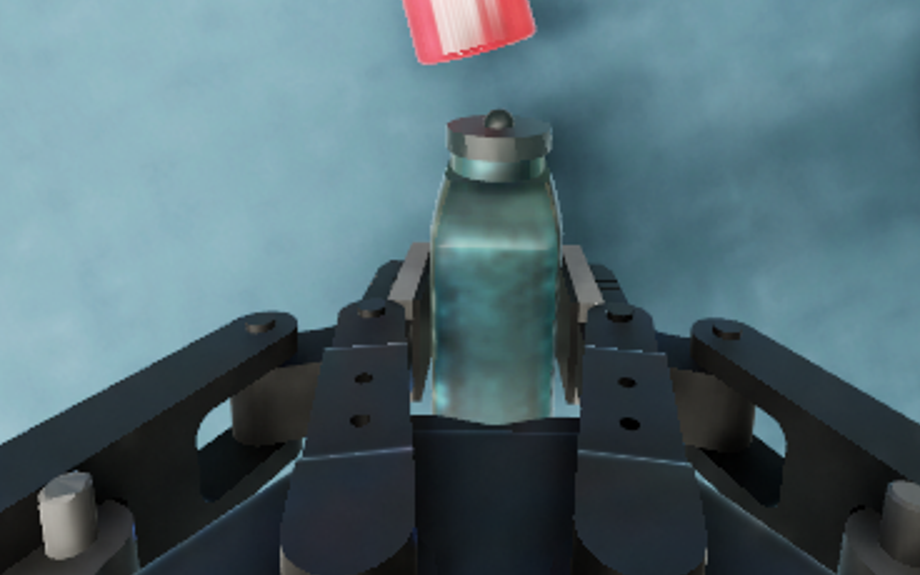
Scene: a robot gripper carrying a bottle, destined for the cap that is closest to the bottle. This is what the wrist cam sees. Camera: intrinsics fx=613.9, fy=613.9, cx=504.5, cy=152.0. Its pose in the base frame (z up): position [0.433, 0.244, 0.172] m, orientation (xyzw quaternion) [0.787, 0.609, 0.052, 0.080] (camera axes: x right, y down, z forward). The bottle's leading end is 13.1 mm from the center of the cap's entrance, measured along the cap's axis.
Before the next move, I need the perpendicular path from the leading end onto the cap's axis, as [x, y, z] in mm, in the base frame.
[-0.7, -1.8, -11.0]
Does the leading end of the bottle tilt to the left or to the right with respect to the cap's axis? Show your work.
Leading end at x=499, y=108
50 mm back along its center line: x=495, y=309
If it were straight, that would be at x=552, y=305
The difference has a component of 56.4 px to the left
At about 4.1 px/mm, that's 56.4 / 4.1 = 13.8 mm
Its tail end leans asin(13.8 / 50) = 16° that way, so its leading end points to the right
Answer: right
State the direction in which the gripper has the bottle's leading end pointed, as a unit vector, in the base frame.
[-0.96, 0.28, 0.08]
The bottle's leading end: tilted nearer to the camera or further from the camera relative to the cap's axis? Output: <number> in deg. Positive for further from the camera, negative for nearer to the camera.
-2
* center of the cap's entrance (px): x=478, y=48
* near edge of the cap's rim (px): x=479, y=53
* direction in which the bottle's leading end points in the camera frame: [0.02, -0.96, -0.27]
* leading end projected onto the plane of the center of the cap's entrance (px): x=484, y=51
